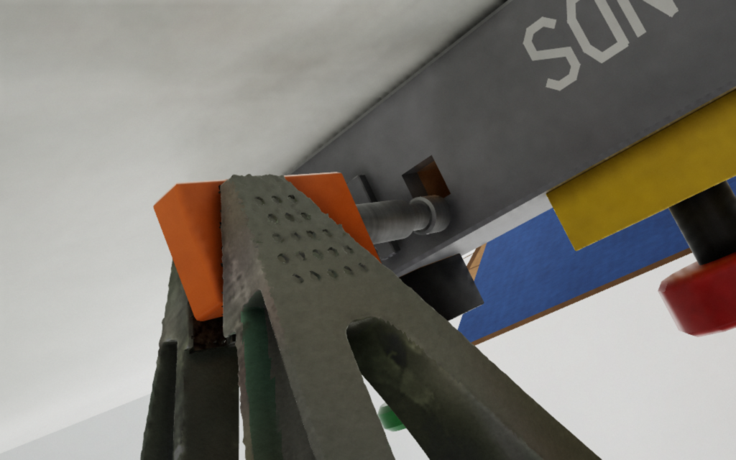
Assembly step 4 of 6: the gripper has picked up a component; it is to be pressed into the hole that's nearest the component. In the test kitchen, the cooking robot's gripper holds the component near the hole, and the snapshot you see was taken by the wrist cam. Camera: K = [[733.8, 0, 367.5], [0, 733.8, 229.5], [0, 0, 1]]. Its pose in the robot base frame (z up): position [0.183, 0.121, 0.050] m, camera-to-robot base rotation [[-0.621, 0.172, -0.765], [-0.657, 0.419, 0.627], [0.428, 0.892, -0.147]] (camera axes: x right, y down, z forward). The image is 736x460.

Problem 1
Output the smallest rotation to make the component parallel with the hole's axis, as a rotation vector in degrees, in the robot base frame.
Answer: [0, -3, 1]
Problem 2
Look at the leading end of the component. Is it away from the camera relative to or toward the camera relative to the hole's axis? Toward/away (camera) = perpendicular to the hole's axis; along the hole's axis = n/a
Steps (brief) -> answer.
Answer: Leading end at (437, 213), hole at (425, 184)
Gap along the axis ≈ 1.0 mm
Pushed straight in, it lands at (439, 212)
Its miss has a component of 7.2 px toward the camera
Scale that way ≈ 3.8 px/mm
Offset = 7.2 / 3.8 = 1.9 mm
So: toward
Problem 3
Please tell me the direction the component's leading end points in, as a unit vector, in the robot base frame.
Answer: [-1.00, 0.02, 0.07]
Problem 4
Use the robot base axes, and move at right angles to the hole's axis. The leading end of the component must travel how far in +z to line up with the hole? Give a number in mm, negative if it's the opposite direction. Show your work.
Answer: Move down in the image ≈ -6.7 mm, along [0.01, 0.28, 0.96]
Move away from the camera ≈ 1.9 mm, along [0.00, 0.96, -0.28]
z: -6.7 × 0.96 + 1.9 × -0.28 = -7.0 mm
So: -7.0
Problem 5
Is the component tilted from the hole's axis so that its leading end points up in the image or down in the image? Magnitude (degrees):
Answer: down, 3 degrees
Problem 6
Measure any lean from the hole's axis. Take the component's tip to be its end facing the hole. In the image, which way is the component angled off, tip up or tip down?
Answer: Tip down
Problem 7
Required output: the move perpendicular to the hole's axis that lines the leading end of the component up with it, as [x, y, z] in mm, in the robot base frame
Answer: [-0.1, 0.0, -7.0]
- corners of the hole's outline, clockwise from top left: (401, 175), (431, 154), (451, 193), (419, 212)
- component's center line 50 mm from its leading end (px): (264, 240)
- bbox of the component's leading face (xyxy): [421, 194, 452, 231]
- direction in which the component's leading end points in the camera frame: [0.64, -0.10, 0.77]
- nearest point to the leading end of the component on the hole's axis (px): (423, 184)
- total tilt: 3 degrees
